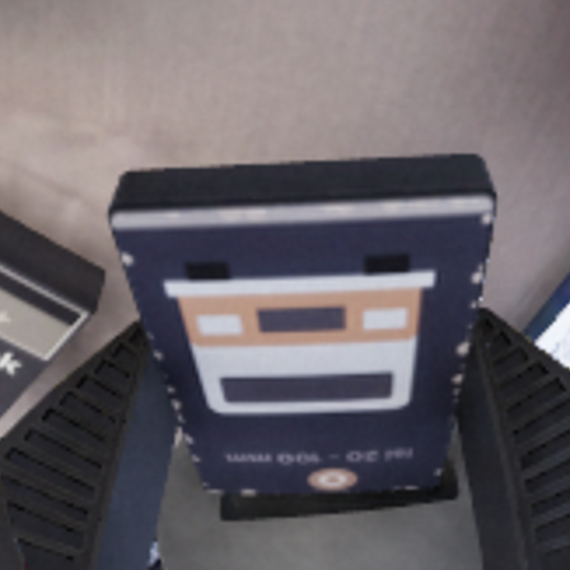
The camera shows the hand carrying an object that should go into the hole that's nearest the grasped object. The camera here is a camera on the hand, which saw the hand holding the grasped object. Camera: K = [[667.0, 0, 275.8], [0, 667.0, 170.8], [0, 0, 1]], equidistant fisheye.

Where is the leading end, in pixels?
(321, 478)
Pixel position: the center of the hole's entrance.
(337, 493)
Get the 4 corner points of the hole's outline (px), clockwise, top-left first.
(221, 482), (454, 459), (460, 498), (218, 521)
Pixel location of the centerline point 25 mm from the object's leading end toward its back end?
(318, 429)
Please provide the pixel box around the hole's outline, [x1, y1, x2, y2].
[218, 459, 460, 521]
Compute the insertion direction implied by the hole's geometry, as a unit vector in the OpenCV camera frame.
[0.18, 0.79, 0.58]
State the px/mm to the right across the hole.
3.9
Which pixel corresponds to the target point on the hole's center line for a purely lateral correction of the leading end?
(335, 487)
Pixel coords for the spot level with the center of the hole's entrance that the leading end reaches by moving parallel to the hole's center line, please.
(323, 484)
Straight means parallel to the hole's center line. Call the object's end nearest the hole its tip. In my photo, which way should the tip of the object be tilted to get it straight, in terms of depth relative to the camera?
Toward the camera
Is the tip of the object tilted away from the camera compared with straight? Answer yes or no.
yes
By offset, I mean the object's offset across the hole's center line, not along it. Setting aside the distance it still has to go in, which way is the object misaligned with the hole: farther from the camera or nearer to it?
Farther
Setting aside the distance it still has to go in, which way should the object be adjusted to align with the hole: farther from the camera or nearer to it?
Nearer
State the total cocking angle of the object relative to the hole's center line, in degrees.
6 degrees
